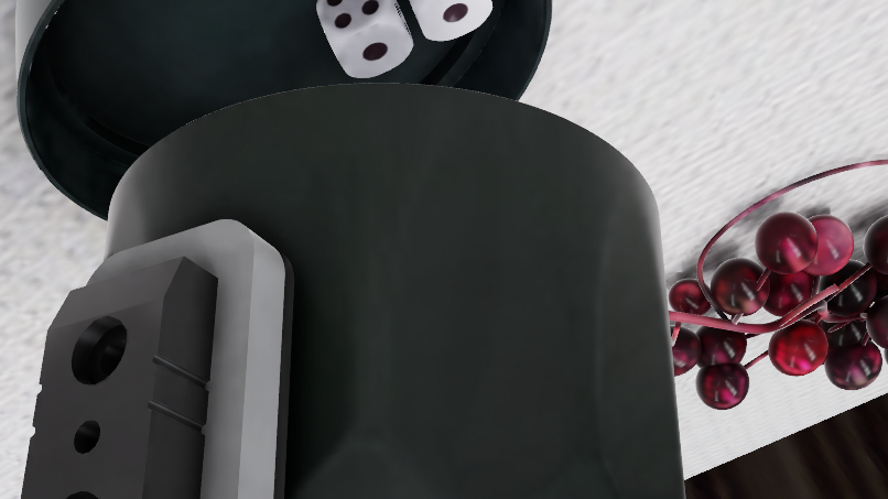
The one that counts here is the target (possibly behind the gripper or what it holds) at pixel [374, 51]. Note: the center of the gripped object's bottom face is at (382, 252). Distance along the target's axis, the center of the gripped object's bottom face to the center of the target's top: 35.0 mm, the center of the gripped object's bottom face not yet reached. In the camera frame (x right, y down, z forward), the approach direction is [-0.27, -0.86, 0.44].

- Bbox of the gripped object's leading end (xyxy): [109, 81, 659, 360]
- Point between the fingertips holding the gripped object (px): (381, 375)
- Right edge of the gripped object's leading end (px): (659, 227)
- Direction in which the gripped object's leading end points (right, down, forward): [0.02, -0.90, 0.44]
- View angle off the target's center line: 51°
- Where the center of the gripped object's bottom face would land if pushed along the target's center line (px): (318, 63)
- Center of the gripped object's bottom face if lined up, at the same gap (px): (443, 238)
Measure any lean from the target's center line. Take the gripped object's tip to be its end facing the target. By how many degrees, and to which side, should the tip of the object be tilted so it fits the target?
16° to the left
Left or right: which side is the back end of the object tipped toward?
Left
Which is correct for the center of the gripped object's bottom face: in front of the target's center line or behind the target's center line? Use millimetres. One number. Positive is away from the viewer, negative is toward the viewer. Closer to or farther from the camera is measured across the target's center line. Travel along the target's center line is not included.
-2
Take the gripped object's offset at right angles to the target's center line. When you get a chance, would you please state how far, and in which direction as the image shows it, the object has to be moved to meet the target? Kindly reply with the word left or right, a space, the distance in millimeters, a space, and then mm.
right 9 mm
